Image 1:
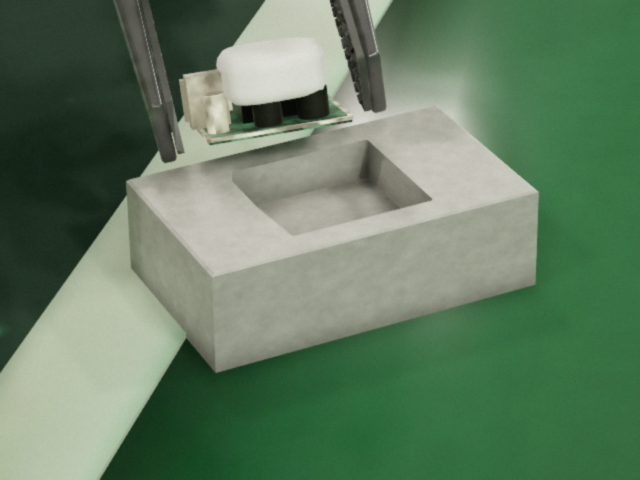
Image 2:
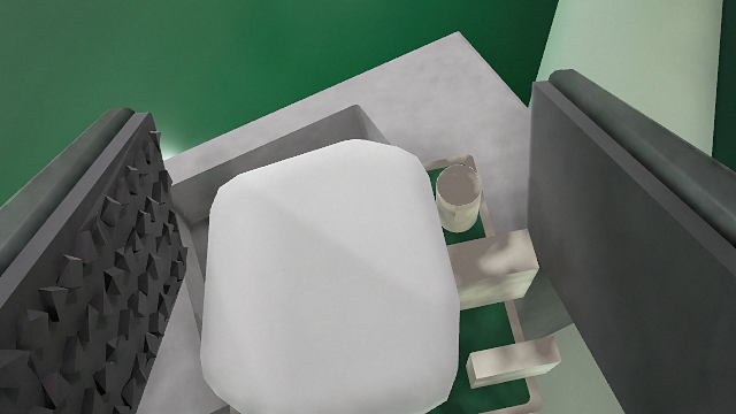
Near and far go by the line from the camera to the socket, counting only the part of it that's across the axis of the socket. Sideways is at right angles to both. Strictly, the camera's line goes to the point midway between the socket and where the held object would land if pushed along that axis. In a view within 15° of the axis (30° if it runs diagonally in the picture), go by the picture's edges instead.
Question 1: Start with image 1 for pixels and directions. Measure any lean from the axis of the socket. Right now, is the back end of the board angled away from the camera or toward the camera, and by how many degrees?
Away from the camera, 16 degrees

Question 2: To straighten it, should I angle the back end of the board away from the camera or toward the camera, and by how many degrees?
Toward the camera, 16 degrees

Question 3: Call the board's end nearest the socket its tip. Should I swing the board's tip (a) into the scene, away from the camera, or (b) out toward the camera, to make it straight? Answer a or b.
a

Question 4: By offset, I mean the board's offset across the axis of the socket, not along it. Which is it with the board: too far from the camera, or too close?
Too far from the camera, 23.7 mm.

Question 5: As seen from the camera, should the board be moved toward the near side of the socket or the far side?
near

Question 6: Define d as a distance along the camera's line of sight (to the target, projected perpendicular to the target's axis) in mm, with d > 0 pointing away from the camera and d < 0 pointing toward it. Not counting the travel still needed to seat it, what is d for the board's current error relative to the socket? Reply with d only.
23.7

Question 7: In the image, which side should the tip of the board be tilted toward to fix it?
Left

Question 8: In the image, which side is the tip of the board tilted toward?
Right

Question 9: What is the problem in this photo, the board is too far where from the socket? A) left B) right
A

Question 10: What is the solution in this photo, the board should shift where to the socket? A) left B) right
B
